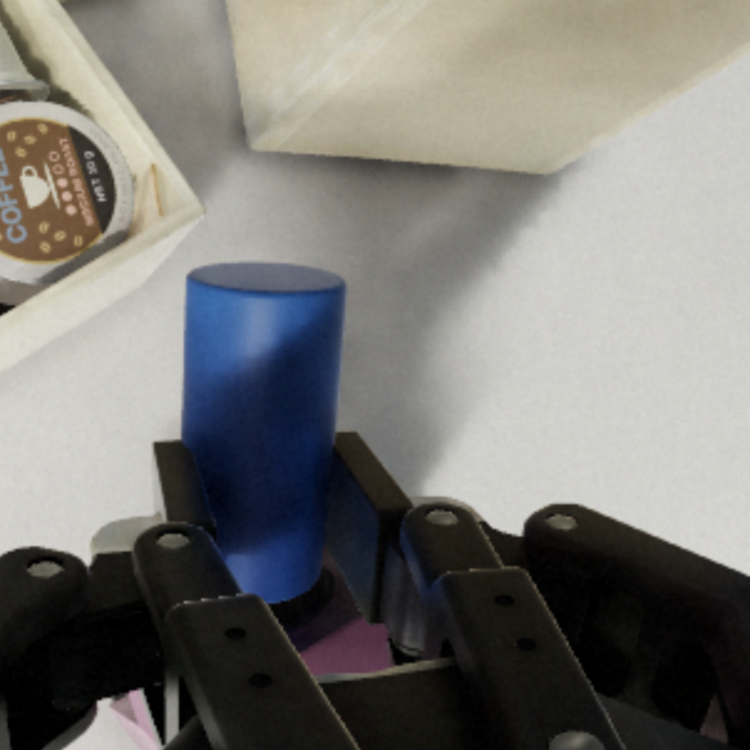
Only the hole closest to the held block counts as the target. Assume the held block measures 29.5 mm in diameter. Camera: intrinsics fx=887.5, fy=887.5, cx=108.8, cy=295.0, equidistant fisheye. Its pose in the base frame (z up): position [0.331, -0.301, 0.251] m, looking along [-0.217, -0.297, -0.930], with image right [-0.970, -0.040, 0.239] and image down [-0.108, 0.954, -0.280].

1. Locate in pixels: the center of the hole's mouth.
(256, 596)
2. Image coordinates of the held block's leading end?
(248, 567)
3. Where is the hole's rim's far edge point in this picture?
(248, 562)
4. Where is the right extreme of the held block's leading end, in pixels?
(319, 566)
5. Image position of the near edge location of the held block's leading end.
(256, 606)
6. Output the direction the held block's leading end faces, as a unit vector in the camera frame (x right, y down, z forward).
[-0.01, 0.98, 0.22]
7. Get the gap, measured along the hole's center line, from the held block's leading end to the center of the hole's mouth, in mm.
8.3
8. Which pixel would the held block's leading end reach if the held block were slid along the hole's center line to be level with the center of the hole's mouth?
(255, 601)
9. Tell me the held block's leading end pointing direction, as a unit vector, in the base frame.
[-0.15, 0.87, -0.48]
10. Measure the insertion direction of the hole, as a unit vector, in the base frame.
[-0.39, 0.84, -0.38]
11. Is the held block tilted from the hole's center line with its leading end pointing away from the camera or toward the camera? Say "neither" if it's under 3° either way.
neither
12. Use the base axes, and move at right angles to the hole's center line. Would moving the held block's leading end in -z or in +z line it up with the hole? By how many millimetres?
1.5 mm -z
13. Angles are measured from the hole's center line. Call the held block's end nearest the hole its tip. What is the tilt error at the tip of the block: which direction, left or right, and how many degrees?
Left, 15.0°
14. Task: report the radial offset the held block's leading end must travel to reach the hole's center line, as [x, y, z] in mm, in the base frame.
[-0.6, -1.0, -1.5]
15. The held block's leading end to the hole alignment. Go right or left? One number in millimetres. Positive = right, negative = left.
0.2
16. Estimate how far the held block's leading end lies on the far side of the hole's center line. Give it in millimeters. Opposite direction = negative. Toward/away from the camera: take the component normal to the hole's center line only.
-1.9
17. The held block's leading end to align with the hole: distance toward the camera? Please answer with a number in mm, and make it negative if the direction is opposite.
-1.9
